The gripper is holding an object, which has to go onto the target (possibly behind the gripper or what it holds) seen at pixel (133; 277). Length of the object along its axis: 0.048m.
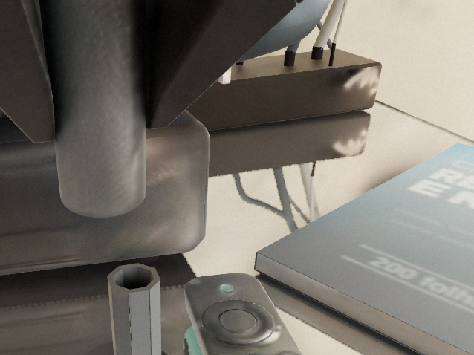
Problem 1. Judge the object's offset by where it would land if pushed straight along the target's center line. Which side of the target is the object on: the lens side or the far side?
the lens side
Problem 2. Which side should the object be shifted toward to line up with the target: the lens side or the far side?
the far side
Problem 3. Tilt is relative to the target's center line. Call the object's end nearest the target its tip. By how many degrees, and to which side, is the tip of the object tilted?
1.5° to the left
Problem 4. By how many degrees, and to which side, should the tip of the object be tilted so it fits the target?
1.5° to the right
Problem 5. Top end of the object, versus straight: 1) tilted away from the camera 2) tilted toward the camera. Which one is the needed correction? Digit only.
1
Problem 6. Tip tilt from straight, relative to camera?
7.7° away from the camera.
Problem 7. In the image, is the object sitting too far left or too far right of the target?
Left
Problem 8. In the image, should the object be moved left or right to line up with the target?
Right
